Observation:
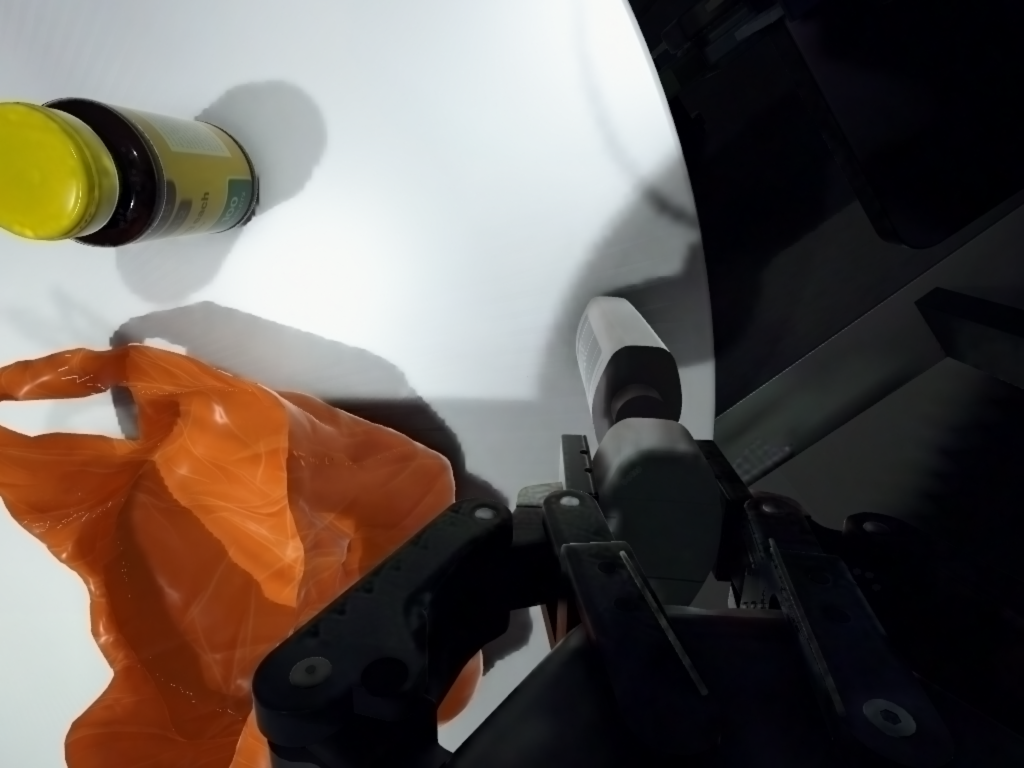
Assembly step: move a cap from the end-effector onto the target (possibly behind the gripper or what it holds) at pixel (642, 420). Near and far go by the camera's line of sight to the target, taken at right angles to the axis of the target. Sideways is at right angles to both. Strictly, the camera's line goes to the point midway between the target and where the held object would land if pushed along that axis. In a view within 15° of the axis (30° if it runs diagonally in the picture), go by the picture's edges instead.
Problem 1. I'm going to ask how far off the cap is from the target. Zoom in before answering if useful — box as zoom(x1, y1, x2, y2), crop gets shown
zoom(480, 360, 730, 610)
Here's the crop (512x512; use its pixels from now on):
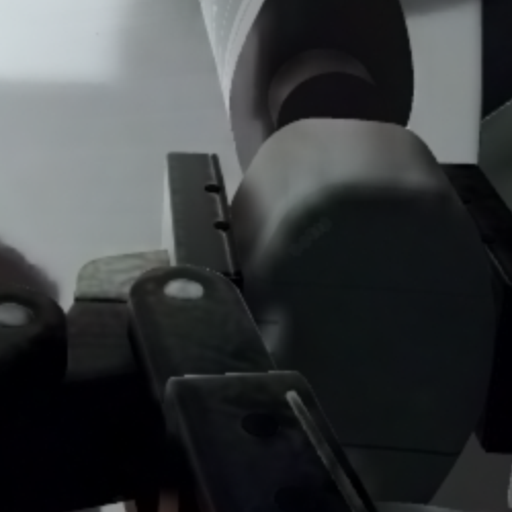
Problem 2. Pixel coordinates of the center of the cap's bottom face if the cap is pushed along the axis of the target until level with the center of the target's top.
(287, 150)
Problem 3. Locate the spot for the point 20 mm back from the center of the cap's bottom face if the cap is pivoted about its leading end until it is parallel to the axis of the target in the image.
(358, 367)
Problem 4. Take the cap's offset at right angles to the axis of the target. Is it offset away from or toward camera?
Away
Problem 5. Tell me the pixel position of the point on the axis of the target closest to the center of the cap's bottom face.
(388, 247)
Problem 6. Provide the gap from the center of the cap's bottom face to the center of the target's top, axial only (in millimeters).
42 mm
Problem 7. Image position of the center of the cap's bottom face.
(329, 279)
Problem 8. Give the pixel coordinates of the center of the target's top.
(332, 123)
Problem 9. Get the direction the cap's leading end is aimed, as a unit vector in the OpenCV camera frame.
[0.04, -0.31, 0.95]
